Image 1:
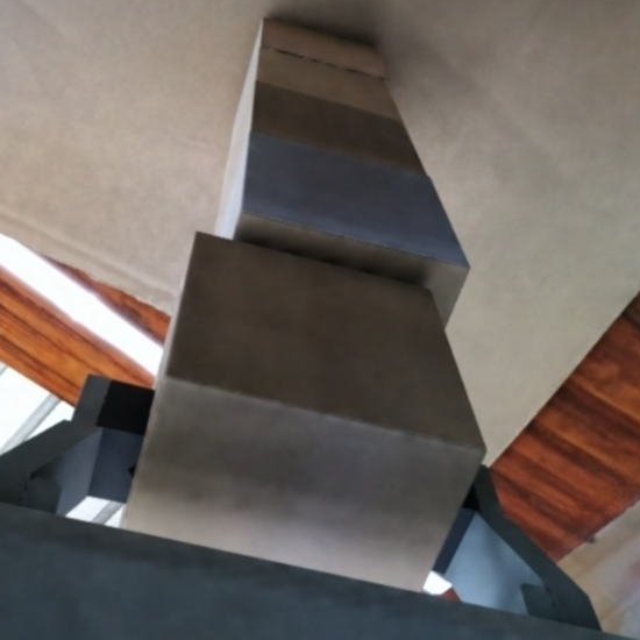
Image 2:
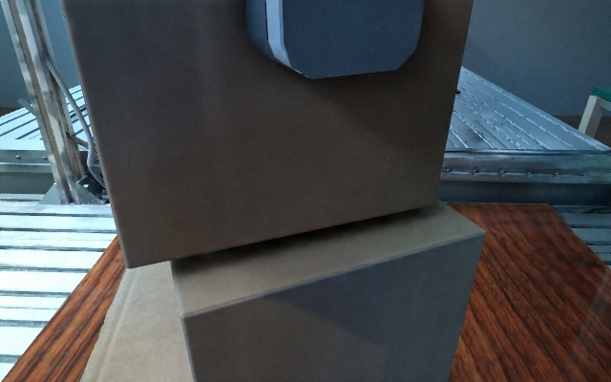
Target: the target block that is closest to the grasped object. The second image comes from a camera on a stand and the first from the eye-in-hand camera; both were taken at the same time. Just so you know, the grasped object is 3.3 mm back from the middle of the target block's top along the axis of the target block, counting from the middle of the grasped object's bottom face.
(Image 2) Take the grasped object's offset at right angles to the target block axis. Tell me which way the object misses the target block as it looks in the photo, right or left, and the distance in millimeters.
Left, 8.8 millimeters

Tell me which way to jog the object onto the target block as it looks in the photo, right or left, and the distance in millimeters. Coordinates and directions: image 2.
Right, 8.8 millimeters

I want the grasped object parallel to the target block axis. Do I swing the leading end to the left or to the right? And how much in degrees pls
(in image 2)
1° right

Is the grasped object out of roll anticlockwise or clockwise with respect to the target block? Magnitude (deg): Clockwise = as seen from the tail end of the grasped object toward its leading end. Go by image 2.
1° clockwise

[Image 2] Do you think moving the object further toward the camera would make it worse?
No

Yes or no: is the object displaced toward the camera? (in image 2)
No
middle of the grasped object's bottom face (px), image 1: (280, 362)
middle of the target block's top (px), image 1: (321, 342)
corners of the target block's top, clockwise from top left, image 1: (238, 209), (472, 267), (394, 458), (182, 411)
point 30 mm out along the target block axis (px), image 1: (327, 418)
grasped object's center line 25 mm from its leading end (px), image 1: (281, 425)
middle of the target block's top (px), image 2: (295, 194)
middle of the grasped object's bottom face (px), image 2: (258, 171)
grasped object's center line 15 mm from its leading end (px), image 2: (256, 111)
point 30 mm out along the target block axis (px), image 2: (294, 62)
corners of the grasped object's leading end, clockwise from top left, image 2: (125, 144), (321, 123), (435, 205), (125, 271)
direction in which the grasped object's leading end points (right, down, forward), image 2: [-0.02, 0.89, 0.46]
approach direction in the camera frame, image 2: [0.00, 0.89, 0.47]
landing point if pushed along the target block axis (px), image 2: (259, 182)
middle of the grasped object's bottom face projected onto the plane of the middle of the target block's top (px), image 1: (280, 354)
